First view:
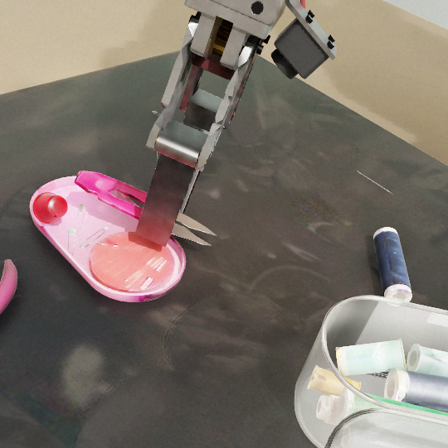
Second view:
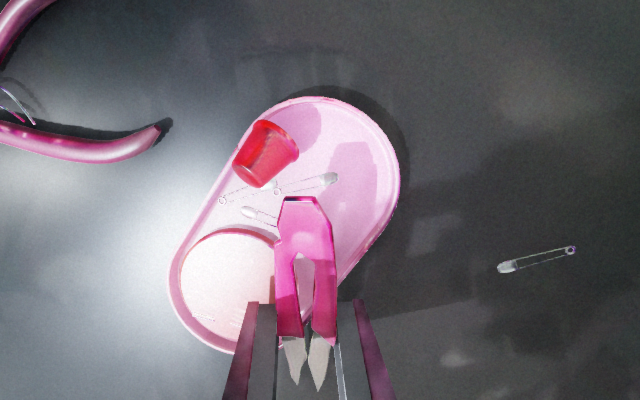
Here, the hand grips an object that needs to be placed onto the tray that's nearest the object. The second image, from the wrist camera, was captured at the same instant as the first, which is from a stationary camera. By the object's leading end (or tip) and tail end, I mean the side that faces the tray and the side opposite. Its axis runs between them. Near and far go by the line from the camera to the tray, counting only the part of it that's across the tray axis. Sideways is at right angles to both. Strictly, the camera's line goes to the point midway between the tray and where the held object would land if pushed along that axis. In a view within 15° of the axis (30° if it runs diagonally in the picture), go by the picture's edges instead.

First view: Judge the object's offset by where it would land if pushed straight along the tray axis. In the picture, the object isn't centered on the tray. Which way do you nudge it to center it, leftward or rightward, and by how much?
Leftward, 24.5 mm
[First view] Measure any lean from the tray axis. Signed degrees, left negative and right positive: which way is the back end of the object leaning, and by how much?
+10.8°
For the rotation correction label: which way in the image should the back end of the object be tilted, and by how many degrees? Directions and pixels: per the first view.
Left, 10.8°
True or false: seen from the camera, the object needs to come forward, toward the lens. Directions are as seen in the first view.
True
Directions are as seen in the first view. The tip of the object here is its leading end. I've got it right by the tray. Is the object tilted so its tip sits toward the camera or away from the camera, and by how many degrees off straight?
Tip away from the camera, 6.6°
